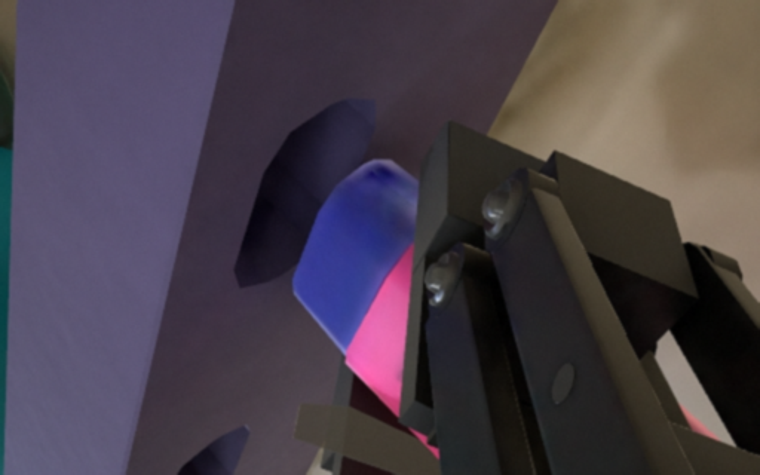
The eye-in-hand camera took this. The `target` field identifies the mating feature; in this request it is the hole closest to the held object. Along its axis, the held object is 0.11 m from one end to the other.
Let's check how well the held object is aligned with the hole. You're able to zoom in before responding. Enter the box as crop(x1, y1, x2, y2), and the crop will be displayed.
crop(150, 10, 540, 400)
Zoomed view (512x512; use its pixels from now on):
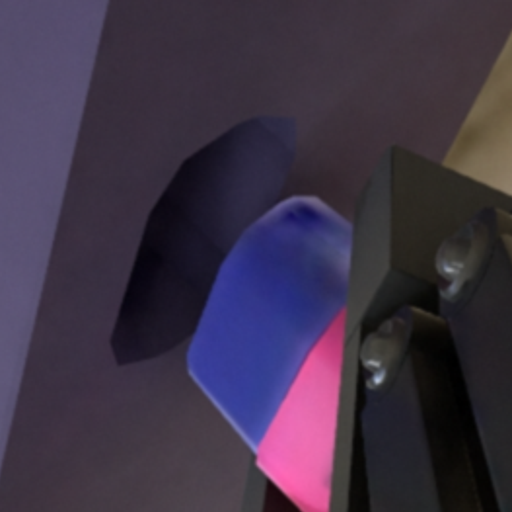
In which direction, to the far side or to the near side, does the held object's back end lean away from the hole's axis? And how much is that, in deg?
0 degrees
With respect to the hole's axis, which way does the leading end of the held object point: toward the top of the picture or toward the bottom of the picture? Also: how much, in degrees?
0 degrees
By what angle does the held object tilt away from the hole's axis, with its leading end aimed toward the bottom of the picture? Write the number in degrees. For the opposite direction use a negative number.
0
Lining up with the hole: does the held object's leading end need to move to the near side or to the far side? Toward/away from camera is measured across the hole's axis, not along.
near side
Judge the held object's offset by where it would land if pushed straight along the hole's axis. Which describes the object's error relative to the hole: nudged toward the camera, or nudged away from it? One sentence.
It's nudged away from the camera.
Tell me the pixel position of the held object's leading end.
(250, 287)
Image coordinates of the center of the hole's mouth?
(203, 247)
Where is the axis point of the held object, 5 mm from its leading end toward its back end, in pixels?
(286, 323)
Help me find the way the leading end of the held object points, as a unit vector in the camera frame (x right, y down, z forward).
[-0.68, -0.66, 0.32]
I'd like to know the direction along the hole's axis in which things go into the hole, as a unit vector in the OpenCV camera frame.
[-0.68, -0.66, 0.33]
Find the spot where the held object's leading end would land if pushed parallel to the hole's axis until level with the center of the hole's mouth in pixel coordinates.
(230, 268)
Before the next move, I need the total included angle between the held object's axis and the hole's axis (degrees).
0
